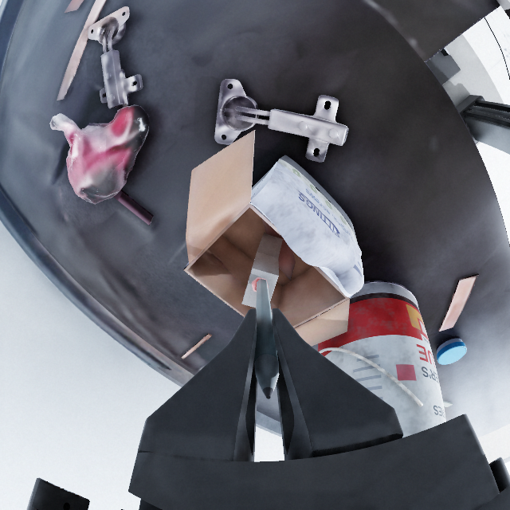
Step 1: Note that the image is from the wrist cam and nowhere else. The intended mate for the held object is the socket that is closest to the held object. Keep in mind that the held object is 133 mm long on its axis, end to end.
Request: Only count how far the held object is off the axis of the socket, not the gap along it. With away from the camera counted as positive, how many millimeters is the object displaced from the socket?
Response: -2.1 mm
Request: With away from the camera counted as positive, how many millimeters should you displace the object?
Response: 2.1 mm
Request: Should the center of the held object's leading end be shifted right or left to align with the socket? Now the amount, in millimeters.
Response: 1.5 mm left
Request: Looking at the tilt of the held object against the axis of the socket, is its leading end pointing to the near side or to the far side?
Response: far side
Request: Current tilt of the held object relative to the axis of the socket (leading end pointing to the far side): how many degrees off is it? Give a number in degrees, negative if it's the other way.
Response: 9
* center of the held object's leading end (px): [262, 283]
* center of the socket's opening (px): [259, 285]
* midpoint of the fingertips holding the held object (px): [264, 318]
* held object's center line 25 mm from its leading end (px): [262, 292]
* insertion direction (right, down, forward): [0.08, -0.27, 0.96]
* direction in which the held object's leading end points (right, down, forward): [0.01, -0.13, 0.99]
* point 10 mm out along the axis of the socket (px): [259, 290]
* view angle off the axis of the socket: 23°
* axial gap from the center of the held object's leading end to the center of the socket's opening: 1.3 mm
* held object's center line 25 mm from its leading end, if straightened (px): [260, 297]
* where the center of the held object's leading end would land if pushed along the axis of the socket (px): [262, 283]
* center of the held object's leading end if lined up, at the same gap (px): [259, 285]
